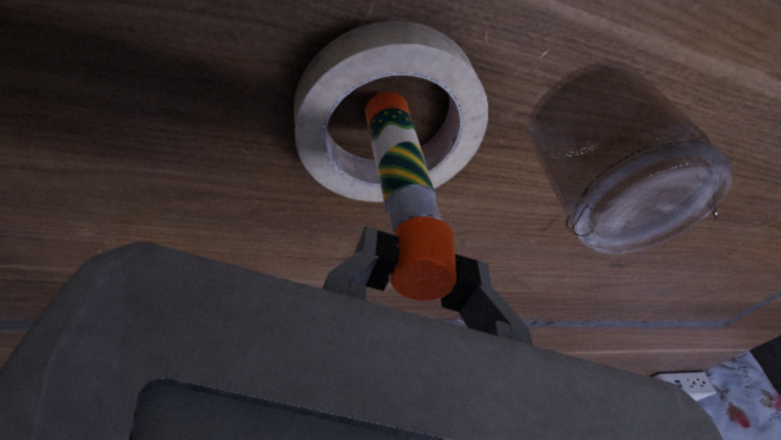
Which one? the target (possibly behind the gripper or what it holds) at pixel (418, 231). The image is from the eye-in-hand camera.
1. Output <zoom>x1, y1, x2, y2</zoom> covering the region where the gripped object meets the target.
<zoom>340, 130, 520, 310</zoom>
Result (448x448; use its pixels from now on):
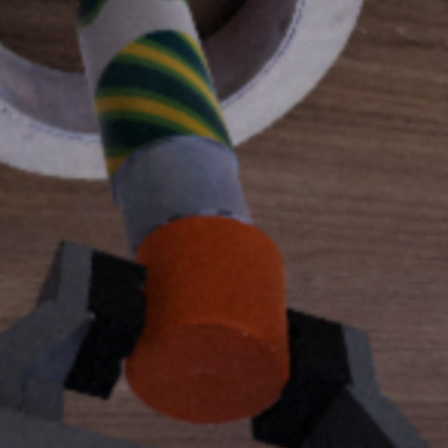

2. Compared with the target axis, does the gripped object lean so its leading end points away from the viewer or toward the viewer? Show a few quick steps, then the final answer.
If it were straight, the gripped object would be seen about 55° from end-on
It's seen about 46° from end-on
Its back end leans 55 - 46 = 9° toward the viewer, so its leading end points away from the viewer
Answer: Away

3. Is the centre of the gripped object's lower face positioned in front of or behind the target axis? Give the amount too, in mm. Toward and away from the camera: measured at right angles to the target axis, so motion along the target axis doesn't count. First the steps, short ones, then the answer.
Leading end at (208, 270), target at (194, 253)
Gap along the axis ≈ 12.8 mm
Pushed straight on, it lands at (193, 215)
Its miss has a component of 36.9 px toward the viewer
Scale that way ≈ 3.22 px/mm
Offset = 36.9 / 3.22 = 11.5 mm
Answer: 11.5 mm in front

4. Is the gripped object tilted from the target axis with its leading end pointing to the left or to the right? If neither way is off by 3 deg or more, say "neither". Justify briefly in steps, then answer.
Leading end at (208, 270)
20 mm back along its center line: (206, 357)
If it were straight, that would be at (234, 365)
The difference has a component of 25.0 px to the left
At about 6.14 px/mm, that's 25.0 / 6.14 = 4.1 mm
Its back end leans asin(4.1 / 20) = 12° that way, so its leading end points to the right
Answer: Right

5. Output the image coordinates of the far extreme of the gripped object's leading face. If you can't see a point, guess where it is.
(218, 320)

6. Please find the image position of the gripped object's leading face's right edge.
(283, 261)

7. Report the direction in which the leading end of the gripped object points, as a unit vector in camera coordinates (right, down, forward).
[0.07, -0.68, 0.73]
